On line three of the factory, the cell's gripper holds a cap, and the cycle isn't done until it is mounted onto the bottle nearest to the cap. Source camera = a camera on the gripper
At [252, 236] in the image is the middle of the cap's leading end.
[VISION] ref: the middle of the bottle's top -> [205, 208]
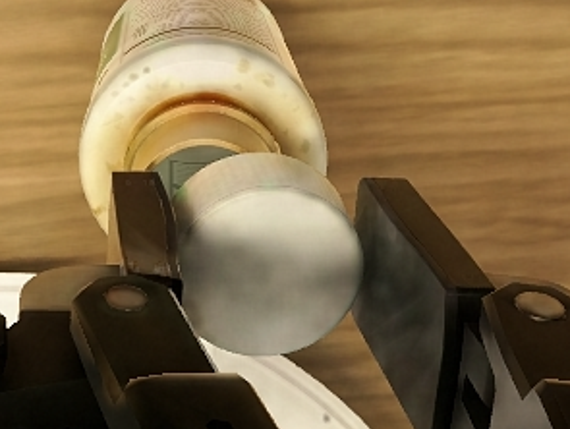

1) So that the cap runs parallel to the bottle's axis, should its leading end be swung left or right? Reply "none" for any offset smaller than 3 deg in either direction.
right
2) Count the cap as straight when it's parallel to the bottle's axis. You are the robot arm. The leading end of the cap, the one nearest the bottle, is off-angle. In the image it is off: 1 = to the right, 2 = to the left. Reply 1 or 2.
2
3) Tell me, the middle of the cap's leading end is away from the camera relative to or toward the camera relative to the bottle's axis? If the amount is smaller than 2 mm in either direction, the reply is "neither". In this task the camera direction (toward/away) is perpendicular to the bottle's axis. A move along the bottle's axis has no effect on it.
away
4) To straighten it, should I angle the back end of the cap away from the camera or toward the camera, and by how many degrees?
Toward the camera, 7 degrees
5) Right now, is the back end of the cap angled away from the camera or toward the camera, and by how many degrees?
Away from the camera, 7 degrees
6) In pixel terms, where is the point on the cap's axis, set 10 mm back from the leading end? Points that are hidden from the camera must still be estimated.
[266, 271]
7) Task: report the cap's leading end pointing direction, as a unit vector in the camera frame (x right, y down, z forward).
[-0.04, -0.30, 0.95]
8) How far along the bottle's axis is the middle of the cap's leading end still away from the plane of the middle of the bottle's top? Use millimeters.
5.8 mm
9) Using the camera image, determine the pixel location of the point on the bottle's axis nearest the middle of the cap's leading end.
[207, 223]
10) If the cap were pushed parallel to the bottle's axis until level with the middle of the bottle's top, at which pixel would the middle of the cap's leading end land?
[250, 221]
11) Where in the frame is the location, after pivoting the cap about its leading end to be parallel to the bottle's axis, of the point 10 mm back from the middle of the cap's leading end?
[257, 265]
